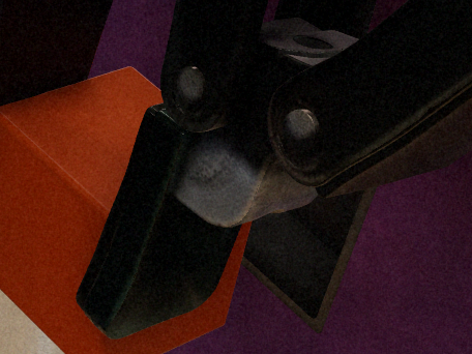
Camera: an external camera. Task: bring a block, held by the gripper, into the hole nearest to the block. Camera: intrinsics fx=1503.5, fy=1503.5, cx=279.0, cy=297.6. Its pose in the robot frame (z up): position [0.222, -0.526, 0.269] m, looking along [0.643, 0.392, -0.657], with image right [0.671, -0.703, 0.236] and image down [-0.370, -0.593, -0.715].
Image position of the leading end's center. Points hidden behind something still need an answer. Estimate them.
(180, 195)
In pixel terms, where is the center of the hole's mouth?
(273, 194)
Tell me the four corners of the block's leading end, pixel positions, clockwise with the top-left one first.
(131, 62), (267, 174), (228, 326), (105, 214)
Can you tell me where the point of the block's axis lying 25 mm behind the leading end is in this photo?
(56, 244)
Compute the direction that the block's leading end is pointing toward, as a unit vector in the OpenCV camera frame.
[0.71, -0.34, 0.62]
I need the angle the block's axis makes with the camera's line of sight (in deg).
54°
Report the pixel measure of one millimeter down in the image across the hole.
5.7
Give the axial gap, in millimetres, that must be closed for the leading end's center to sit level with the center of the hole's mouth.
25 mm
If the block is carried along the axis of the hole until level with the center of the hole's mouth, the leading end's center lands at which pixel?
(289, 151)
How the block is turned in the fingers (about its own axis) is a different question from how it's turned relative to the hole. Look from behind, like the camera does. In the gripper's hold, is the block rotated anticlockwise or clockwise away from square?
It's rotated anticlockwise by 3 degrees.
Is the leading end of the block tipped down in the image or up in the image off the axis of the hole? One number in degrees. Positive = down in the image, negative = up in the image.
+1
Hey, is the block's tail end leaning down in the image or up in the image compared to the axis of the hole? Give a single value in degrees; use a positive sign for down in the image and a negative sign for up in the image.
-1
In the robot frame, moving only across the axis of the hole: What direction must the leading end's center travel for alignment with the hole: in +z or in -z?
-z
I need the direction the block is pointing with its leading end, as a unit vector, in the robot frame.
[1.00, -0.06, 0.01]
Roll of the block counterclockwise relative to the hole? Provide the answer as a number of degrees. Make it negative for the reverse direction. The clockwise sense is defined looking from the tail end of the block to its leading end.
+3
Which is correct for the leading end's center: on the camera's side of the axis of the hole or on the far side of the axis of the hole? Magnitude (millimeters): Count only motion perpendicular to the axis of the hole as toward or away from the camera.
camera's side, 8 mm
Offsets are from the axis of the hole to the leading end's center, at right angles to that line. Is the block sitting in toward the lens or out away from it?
in
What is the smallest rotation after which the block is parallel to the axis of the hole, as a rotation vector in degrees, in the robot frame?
[0, 0, 1]
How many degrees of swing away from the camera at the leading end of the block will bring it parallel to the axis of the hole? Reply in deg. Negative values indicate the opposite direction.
+1
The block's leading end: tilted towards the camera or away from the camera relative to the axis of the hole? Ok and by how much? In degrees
towards, 1°
